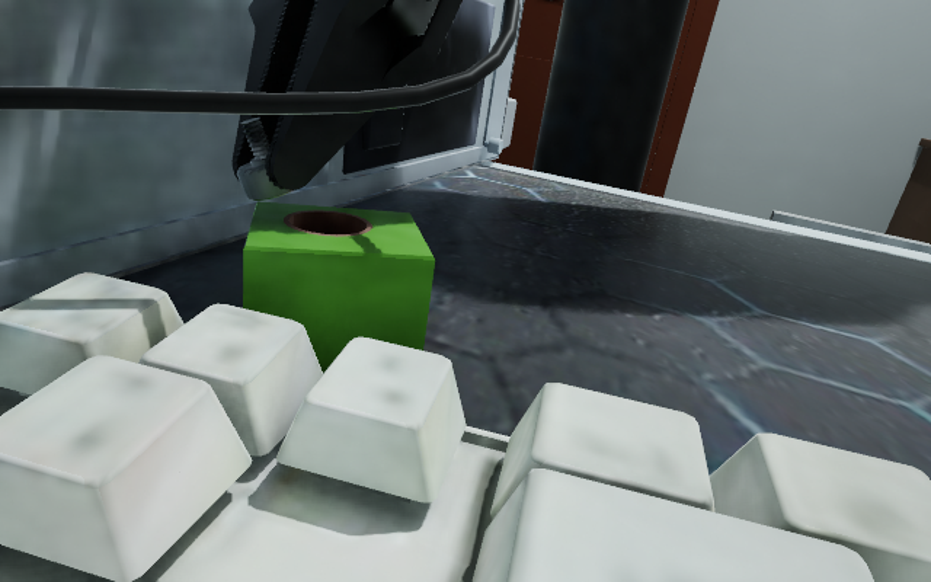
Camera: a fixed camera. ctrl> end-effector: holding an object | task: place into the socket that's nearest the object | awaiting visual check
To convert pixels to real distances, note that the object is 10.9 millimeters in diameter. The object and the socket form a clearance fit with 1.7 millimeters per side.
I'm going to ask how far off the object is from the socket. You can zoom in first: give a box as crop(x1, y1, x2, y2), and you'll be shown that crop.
crop(180, 30, 470, 320)
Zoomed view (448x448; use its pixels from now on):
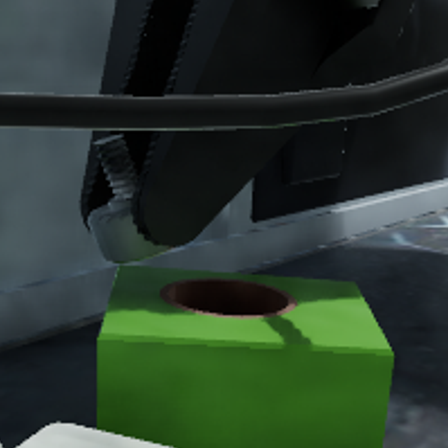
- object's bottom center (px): (150, 246)
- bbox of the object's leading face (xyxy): [104, 228, 195, 265]
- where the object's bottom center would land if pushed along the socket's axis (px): (149, 289)

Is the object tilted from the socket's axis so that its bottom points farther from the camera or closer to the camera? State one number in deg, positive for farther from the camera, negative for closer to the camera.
2
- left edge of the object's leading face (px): (104, 259)
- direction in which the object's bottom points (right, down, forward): [0.22, 0.85, 0.47]
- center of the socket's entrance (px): (229, 297)
